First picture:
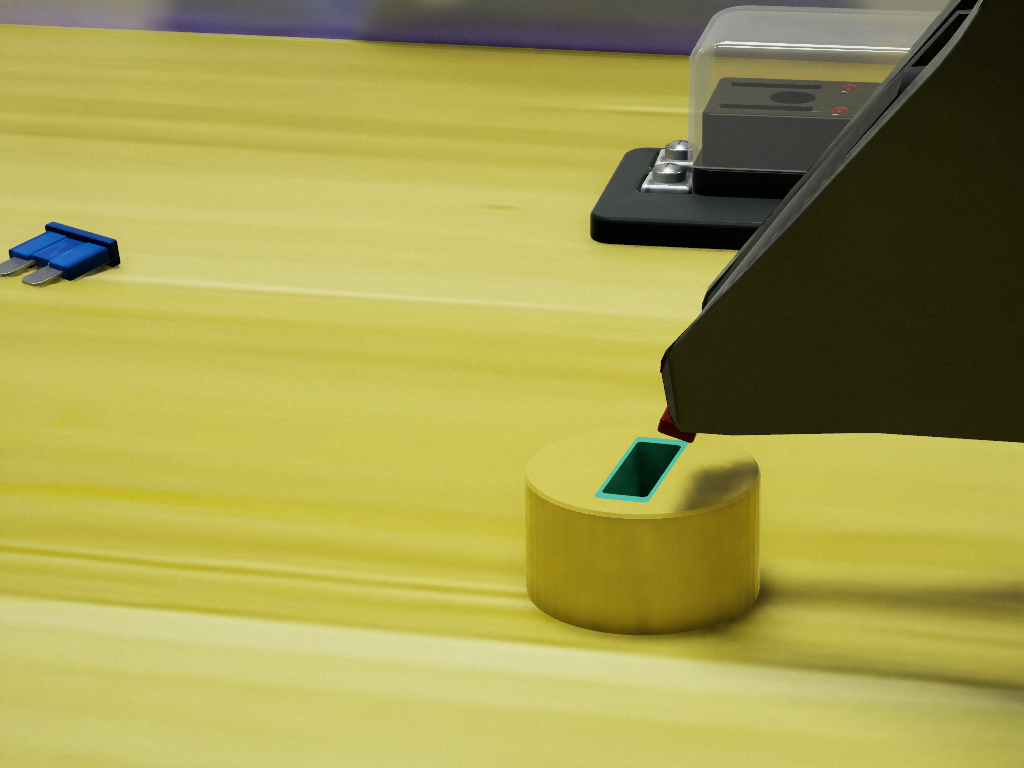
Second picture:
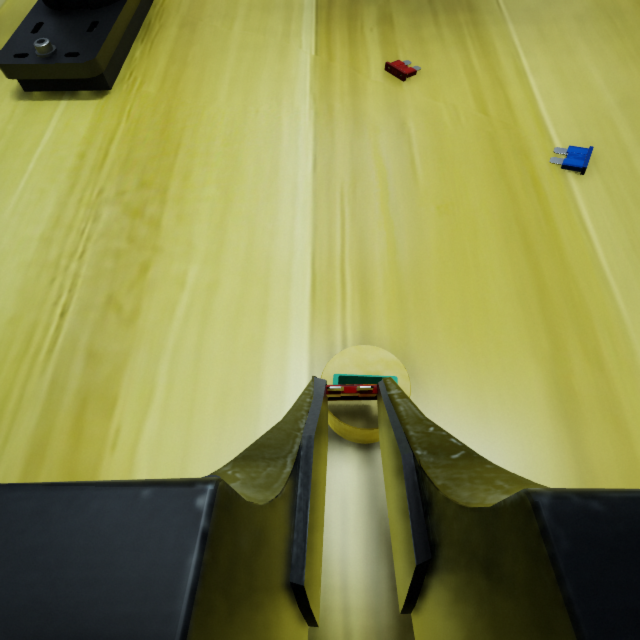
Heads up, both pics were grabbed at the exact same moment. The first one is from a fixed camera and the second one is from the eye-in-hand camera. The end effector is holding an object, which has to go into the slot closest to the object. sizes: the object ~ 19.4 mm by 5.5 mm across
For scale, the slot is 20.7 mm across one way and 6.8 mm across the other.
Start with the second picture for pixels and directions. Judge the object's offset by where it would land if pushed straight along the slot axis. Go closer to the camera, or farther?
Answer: Farther.
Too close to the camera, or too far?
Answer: Too close.
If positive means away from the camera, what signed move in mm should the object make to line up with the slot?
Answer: +8 mm
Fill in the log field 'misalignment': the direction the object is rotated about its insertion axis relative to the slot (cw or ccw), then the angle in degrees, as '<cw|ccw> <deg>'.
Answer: ccw 4
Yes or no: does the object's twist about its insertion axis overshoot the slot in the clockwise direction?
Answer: No
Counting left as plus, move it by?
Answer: -5 mm
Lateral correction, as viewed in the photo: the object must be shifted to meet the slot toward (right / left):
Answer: Right
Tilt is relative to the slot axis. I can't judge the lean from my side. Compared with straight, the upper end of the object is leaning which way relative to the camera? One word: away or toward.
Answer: toward
